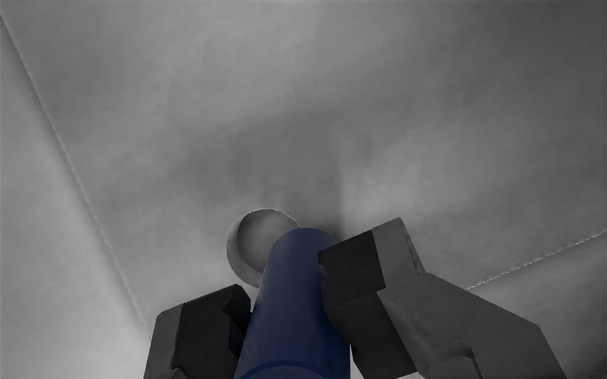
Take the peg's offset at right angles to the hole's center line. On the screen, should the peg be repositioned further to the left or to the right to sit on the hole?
It should be repositioned further to the left.
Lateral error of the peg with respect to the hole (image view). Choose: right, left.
Right
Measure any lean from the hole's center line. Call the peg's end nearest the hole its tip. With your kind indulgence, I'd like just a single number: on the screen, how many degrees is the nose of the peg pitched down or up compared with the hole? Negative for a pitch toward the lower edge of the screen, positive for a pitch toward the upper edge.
+12.8°
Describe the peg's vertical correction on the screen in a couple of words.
Move it up
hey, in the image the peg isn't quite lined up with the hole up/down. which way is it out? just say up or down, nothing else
down
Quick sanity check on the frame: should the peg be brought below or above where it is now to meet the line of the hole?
Above
